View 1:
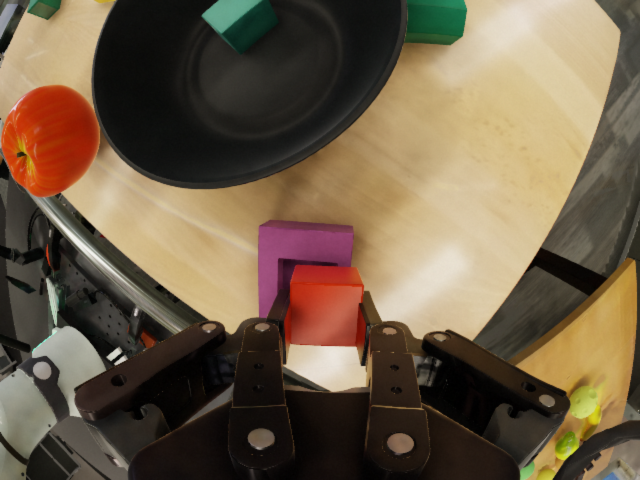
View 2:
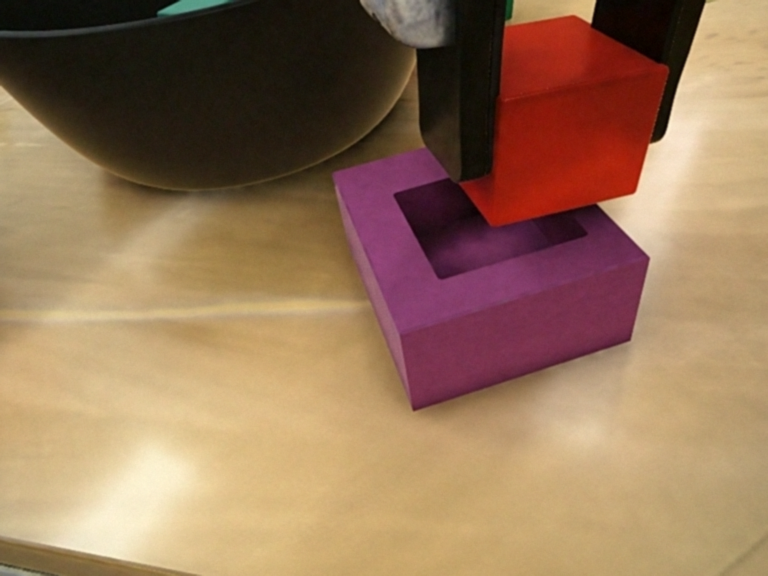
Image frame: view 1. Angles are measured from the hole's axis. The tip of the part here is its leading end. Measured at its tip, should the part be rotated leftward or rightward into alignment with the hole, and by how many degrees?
Rightward, 5°

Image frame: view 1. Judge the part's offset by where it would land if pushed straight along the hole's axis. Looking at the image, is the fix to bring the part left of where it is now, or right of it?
The fix is to bring it left.

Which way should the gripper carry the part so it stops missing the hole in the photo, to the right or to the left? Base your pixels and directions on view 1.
It should carry it to the left.

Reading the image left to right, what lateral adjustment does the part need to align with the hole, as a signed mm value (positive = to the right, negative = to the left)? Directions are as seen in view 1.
-11 mm

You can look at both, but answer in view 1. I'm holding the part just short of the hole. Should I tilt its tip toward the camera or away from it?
Toward the camera.

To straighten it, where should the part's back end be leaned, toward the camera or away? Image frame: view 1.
It should be leaned away from the camera.
